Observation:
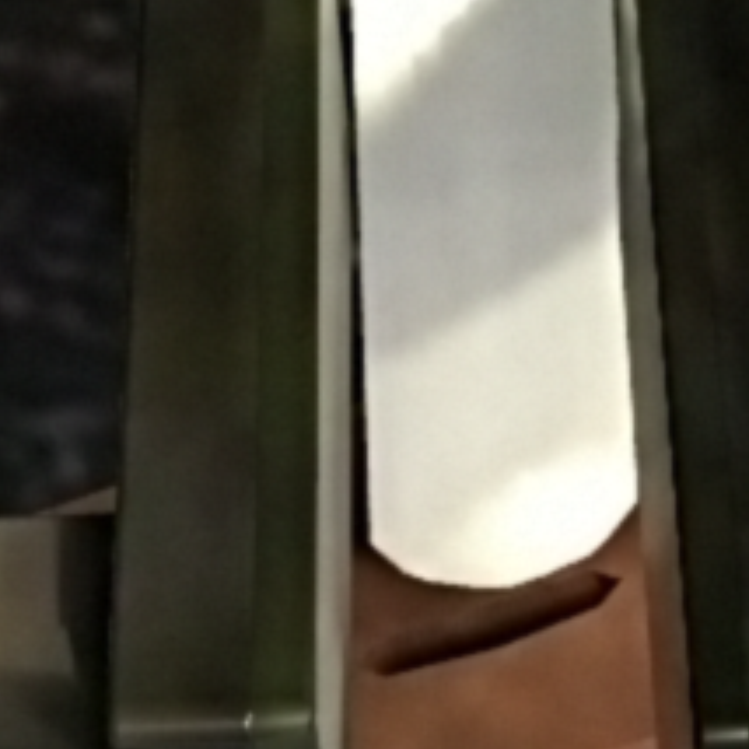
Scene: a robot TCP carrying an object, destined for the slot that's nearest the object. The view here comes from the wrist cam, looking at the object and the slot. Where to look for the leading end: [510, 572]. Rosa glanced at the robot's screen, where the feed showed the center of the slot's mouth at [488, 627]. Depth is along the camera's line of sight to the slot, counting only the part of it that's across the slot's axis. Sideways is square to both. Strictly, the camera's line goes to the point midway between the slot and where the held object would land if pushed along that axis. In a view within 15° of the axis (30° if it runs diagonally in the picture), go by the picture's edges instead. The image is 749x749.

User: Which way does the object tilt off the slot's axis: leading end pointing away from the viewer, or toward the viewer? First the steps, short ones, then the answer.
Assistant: Leading end at [510, 572]
30 mm back along its center line: [480, 252]
If it were straight, that would be at [294, 225]
The difference has a component of 103.6 px toward the viewer
At about 17.32 px/mm, that's 103.6 / 17.32 = 6.0 mm
Its tail end leans asin(6.0 / 30) = 12° that way, so its leading end points away from the viewer
Final answer: away
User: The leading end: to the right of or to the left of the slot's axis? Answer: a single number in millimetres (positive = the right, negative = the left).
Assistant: 2.4
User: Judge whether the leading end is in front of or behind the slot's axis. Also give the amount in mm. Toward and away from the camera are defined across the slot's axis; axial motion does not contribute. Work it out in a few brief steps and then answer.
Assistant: Leading end at [510, 572], slot at [488, 627]
Gap along the axis ≈ 0.9 mm
Pushed straight in, it lands at [516, 581]
Its miss has a component of 23.7 px away from the viewer
Scale that way ≈ 16.77 px/mm
Offset = 23.7 / 16.77 = 1.4 mm
Final answer: behind, 1.4 mm
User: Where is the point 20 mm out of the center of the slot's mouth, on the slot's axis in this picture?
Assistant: [347, 409]
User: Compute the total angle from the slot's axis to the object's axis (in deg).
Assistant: 17°
